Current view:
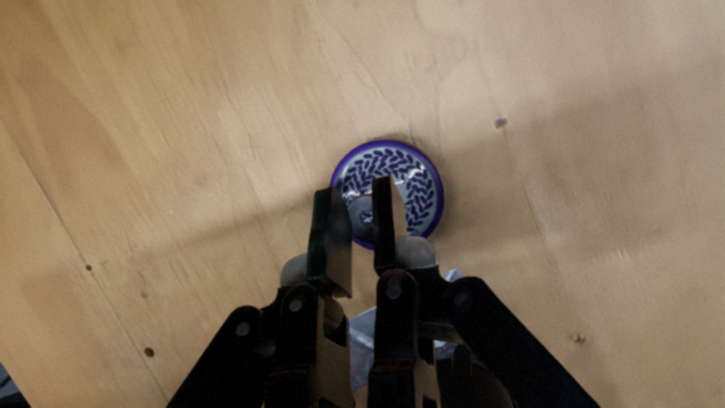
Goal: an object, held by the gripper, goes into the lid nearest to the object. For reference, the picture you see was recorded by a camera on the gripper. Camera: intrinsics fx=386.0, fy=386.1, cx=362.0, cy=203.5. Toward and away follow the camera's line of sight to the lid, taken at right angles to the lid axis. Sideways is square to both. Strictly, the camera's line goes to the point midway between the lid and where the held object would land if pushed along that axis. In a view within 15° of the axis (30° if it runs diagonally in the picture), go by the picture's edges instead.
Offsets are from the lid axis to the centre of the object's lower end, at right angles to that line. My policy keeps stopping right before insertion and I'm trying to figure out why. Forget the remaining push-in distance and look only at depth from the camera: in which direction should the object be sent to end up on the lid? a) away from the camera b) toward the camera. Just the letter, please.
a
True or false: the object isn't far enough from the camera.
True
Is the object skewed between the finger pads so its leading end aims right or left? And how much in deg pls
Unclear from this view: somewhere between 8° left and 25° right. I'd look again from closer, or from another side.
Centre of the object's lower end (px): [370, 217]
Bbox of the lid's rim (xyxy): [335, 147, 436, 247]
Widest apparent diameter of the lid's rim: 103 px
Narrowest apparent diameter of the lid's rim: 98 px
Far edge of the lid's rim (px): [362, 240]
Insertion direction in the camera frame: [0.19, -0.27, 0.94]
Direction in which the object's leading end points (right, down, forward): [0.20, -0.33, 0.92]
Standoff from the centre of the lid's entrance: 61.3 mm
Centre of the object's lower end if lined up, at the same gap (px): [364, 237]
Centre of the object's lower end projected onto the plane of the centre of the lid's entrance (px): [389, 183]
